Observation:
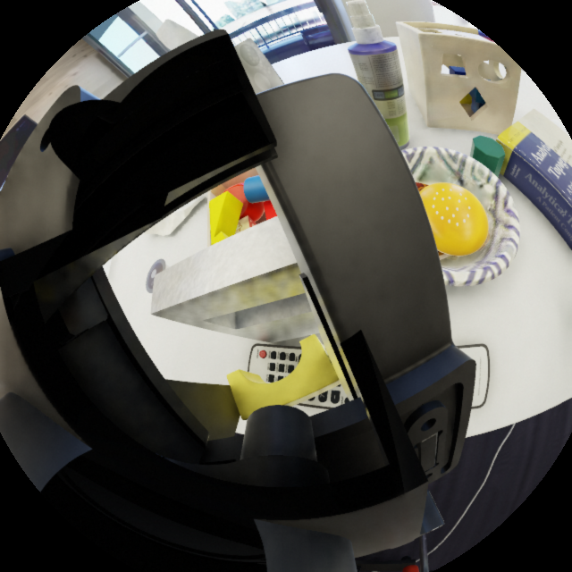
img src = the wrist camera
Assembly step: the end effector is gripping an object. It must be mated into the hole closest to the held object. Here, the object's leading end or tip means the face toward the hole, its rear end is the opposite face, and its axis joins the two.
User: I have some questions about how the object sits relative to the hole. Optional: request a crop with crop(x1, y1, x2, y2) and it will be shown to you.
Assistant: crop(140, 230, 370, 460)
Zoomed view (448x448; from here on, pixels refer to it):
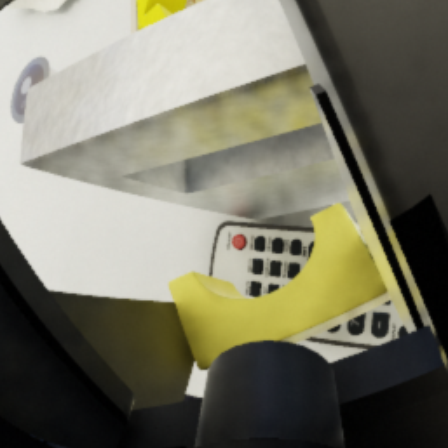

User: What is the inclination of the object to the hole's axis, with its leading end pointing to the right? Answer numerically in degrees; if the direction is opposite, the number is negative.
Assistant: -14

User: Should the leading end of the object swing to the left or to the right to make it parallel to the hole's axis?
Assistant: right

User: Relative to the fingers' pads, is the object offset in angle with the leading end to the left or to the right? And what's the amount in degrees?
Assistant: left, 4 degrees

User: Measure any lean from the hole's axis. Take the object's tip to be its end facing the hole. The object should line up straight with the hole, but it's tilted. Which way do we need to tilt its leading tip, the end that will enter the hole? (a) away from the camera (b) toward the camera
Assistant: b

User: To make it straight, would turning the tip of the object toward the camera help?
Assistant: Yes

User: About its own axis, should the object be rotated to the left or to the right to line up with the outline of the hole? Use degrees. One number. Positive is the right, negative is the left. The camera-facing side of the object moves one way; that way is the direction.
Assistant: -8

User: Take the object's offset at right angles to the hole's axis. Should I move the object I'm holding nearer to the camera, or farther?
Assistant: I should move it nearer.

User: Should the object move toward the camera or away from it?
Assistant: toward

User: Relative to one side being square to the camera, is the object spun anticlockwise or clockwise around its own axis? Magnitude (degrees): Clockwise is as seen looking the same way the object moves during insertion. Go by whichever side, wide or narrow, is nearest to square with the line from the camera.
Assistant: anticlockwise, 15 degrees
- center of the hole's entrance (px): (239, 165)
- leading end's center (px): (265, 252)
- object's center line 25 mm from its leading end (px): (295, 324)
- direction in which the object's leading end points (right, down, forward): [-0.36, -0.75, 0.56]
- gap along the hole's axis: 23.1 mm
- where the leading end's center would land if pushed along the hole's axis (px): (257, 184)
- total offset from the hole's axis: 24.6 mm
